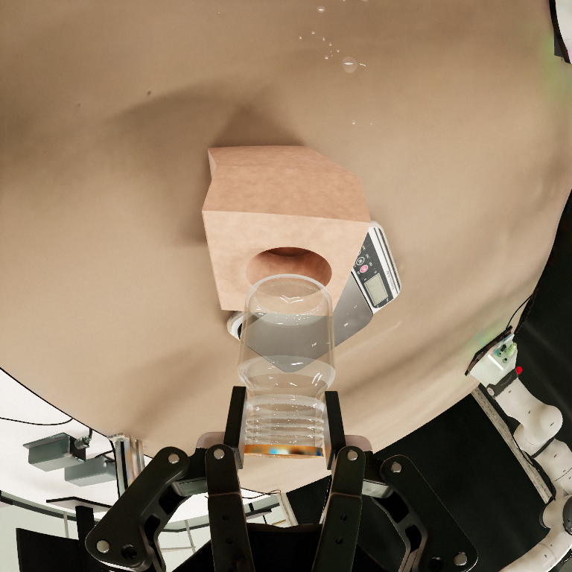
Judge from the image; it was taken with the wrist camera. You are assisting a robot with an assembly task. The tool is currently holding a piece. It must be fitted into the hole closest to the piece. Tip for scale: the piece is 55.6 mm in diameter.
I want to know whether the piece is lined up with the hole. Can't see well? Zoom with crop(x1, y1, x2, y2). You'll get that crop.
crop(140, 230, 460, 550)
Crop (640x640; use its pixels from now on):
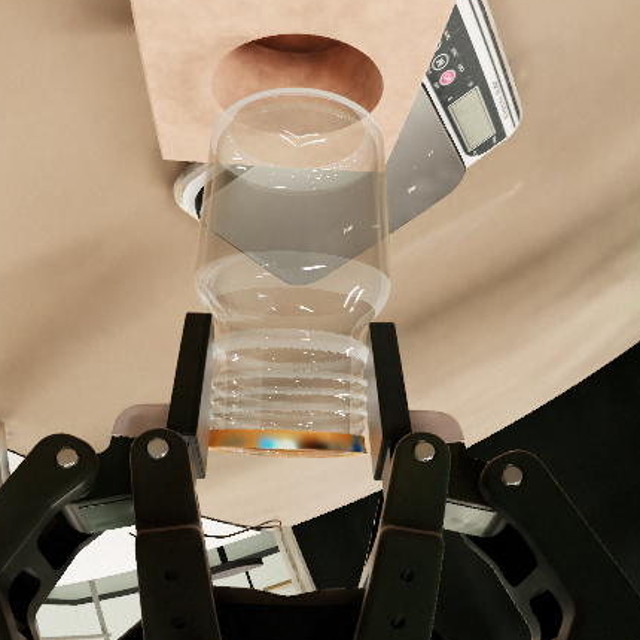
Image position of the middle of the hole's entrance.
(297, 90)
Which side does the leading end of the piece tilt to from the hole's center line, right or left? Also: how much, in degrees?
1° right
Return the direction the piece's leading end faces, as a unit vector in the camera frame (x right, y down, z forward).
[0.04, -0.80, 0.59]
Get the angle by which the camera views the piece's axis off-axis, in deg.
56
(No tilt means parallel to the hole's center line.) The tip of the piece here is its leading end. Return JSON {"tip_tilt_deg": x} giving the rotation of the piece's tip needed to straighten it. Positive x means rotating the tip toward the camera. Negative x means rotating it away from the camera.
{"tip_tilt_deg": 3}
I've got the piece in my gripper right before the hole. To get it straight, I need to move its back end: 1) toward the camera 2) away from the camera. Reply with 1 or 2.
2
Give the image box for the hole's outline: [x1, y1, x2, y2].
[211, 33, 383, 135]
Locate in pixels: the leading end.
(297, 133)
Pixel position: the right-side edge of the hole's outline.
(382, 92)
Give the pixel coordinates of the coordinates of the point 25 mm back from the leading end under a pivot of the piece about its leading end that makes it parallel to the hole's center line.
(296, 203)
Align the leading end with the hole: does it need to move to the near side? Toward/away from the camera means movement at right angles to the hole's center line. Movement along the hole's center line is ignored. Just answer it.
Yes
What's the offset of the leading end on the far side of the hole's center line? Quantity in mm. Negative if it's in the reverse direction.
7.1
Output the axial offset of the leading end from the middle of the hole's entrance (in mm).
12.0
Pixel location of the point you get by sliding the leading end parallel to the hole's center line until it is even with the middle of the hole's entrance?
(298, 102)
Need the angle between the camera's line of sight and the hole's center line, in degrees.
54
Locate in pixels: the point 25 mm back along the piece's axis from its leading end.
(295, 201)
